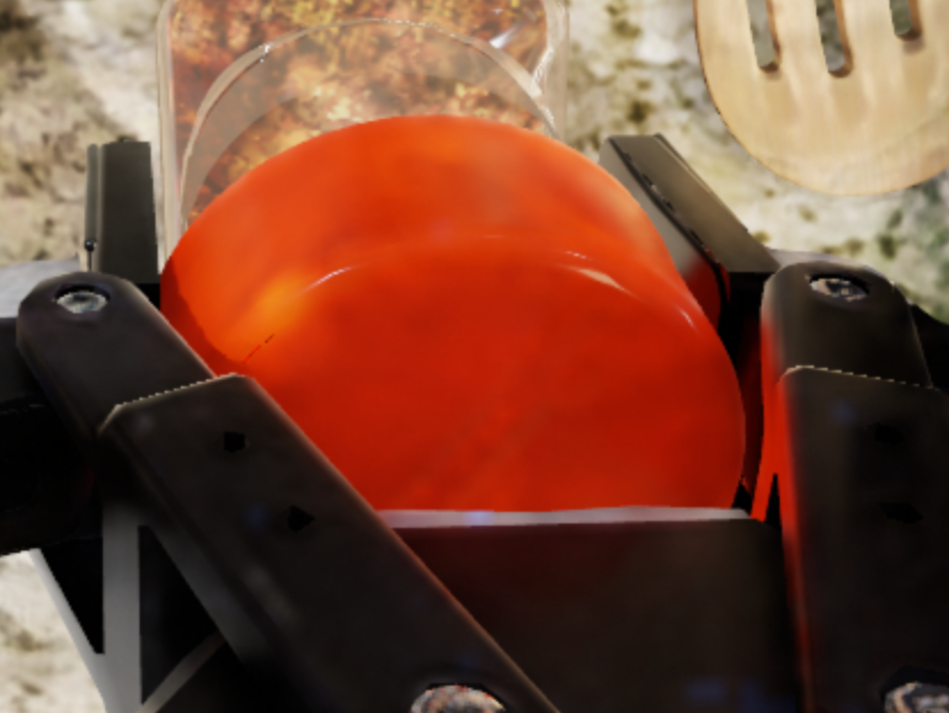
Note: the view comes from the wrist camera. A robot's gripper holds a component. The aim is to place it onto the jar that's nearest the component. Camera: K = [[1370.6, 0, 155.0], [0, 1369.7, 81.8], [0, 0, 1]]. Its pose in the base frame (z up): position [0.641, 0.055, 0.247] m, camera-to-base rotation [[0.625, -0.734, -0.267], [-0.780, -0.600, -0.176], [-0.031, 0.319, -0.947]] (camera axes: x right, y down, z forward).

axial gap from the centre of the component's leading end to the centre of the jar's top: 0.0176 m

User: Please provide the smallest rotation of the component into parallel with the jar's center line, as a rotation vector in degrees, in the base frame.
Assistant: [-7, 3, 0]

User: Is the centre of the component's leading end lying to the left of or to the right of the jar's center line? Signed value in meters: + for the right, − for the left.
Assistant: -0.0007
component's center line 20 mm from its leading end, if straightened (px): (437, 455)
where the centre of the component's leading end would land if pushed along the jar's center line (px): (386, 274)
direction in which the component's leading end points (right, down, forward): [-0.02, -0.43, 0.90]

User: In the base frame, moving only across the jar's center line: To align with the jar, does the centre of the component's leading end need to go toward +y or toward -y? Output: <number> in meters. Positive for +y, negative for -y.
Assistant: -0.0005
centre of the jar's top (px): (391, 274)

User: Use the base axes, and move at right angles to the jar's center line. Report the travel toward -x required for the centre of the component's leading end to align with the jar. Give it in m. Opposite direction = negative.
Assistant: -0.0004

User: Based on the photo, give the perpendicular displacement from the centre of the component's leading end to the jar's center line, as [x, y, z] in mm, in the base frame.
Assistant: [0.4, -0.5, 0.0]

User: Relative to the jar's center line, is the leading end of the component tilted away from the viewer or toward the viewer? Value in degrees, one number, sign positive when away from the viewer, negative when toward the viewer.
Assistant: -7

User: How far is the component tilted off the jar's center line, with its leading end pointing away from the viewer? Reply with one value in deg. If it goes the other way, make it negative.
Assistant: -7
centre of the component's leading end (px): (407, 348)
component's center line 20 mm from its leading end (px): (447, 476)
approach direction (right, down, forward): [0.03, -0.32, 0.95]
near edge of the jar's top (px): (335, 79)
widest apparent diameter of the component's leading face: 536 px
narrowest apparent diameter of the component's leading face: 428 px
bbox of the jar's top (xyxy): [180, 73, 606, 457]
